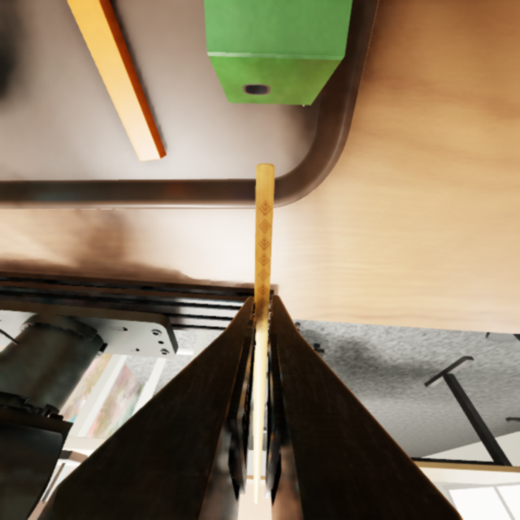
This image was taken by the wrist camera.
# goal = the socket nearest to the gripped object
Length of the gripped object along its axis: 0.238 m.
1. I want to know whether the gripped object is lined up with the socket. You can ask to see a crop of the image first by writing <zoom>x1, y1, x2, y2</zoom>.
<zoom>160, 60, 360, 260</zoom>
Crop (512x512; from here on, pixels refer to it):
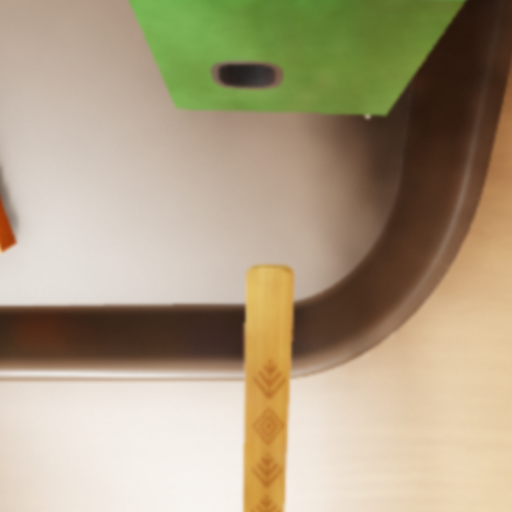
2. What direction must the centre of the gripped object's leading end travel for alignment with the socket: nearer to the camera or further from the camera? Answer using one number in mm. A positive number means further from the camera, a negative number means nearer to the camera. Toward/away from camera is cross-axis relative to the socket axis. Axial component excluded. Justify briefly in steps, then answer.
Leading end at (270, 266), socket at (247, 76)
Gap along the axis ≈ 23.1 mm
Pushed straight in, it lands at (277, 63)
Its miss has a component of 13.3 px nearer to the camera
Scale that way ≈ 3.12 px/mm
Offset = 13.3 / 3.12 = 4.3 mm
Answer: +4.3
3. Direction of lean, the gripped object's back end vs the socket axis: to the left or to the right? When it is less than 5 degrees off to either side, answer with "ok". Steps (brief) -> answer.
Leading end at (270, 266)
20 mm back along its center line: (266, 407)
If it were straight, that would be at (265, 406)
The difference has a component of 0.8 px to the right
At about 6.38 px/mm, that's 0.8 / 6.38 = 0.1 mm
Its back end leans asin(0.1 / 20) = 0° that way
Answer: ok
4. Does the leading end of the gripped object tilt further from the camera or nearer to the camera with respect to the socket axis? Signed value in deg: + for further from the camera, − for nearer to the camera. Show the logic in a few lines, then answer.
If it were straight, the gripped object would be seen about 87° from end-on
It's seen about 86° from end-on
Its back end leans 87 - 86 = 1° nearer to the camera, so its leading end points further from the camera
Answer: +1
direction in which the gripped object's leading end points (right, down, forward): [0.02, -0.93, -0.36]
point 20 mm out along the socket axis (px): (244, 243)
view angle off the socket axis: 72 degrees
